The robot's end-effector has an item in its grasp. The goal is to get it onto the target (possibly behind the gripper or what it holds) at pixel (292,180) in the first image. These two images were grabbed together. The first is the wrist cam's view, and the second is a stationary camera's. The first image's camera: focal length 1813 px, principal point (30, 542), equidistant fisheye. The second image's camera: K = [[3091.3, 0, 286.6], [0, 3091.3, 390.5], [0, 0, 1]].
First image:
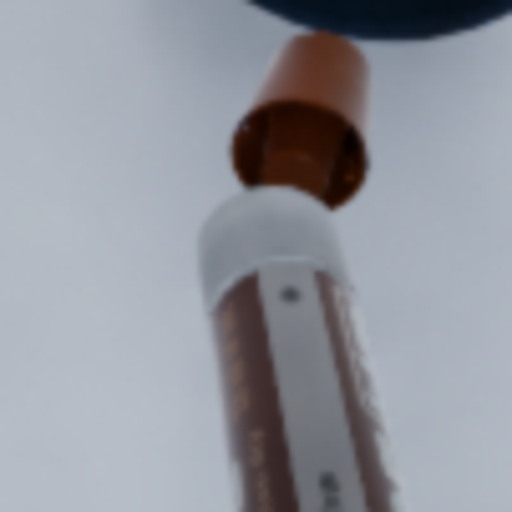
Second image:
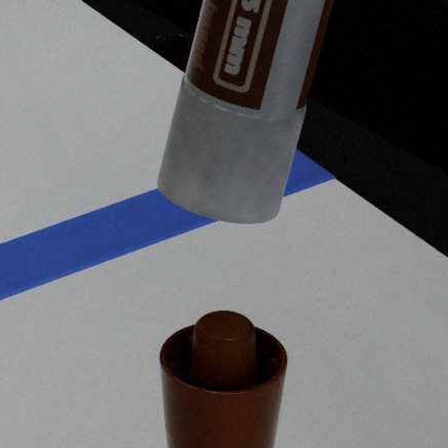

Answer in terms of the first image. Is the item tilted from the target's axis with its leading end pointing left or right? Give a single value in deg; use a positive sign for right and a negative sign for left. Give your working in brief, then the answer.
Leading end at (269, 247)
30 mm back along its center line: (298, 396)
If it were straight, that would be at (224, 402)
The difference has a component of 69.1 px right
At about 9.19 px/mm, that's 69.1 / 9.19 = 7.5 mm
Its rear end leans asin(7.5 / 30) = 14° that way, so its leading end points left
=> -14
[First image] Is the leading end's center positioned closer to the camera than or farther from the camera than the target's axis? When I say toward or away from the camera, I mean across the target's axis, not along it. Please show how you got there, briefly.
The first image: leading end at (269, 247), target at (292, 180)
The second image: leading end at (217, 197), target at (224, 324)
Let g be the gap along the axis, d the offset away from the first image's camera, and s the offset to the right in the first image
s ≈ -0.6 mm
In the first image it looks 8.7 mm out along the axis: 0.56 g + 0.83 d = 8.7
In the second image it looks 18.0 mm out along the axis: 0.83 g - 0.53 d + 0.19 s = 18.0
Solving: g = 19.9 mm, d = -3.0 mm
=> closer
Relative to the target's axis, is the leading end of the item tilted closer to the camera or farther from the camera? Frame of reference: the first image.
farther
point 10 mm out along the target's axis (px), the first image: (281, 222)
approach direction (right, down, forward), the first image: [0.26, -0.69, 0.68]
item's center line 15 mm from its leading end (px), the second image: (242, 100)
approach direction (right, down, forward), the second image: [-0.04, 0.81, 0.58]
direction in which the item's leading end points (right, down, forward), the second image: [-0.24, 0.88, 0.41]
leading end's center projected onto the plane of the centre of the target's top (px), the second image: (214, 314)
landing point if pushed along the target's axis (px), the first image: (293, 161)
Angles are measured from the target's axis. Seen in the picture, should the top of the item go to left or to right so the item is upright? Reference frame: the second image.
left
